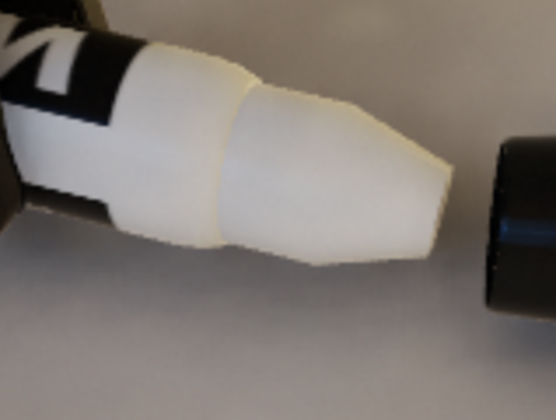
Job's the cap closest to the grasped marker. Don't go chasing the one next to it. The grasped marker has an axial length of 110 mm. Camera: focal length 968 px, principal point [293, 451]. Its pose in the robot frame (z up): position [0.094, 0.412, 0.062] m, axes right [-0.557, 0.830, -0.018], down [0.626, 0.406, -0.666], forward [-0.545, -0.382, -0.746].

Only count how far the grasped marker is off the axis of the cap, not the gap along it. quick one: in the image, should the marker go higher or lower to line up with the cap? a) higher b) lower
b
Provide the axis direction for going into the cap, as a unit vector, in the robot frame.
[-0.43, 0.90, 0.01]
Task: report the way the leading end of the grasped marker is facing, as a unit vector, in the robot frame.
[-0.28, 0.95, -0.09]
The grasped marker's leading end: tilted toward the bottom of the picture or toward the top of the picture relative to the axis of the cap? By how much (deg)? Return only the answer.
10° down
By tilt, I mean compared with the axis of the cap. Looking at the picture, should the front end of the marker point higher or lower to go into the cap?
higher
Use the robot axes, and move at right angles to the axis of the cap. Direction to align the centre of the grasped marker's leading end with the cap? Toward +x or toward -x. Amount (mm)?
0.5 mm +x
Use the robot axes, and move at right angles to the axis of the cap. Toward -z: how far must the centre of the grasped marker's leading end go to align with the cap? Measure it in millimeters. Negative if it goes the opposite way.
0.7
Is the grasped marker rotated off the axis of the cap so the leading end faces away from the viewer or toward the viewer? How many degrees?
4° toward
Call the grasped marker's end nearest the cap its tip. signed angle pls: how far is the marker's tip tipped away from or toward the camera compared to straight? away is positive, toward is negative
-4°
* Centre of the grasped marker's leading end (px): [440, 212]
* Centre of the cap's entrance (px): [497, 226]
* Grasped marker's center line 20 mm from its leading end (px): [230, 160]
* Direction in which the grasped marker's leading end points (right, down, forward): [0.95, 0.27, -0.14]
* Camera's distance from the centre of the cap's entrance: 9.0 cm
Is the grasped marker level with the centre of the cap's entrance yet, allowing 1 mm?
No
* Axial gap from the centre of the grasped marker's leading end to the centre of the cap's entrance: 5.1 mm
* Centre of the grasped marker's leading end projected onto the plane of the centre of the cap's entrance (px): [498, 215]
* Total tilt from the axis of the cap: 11°
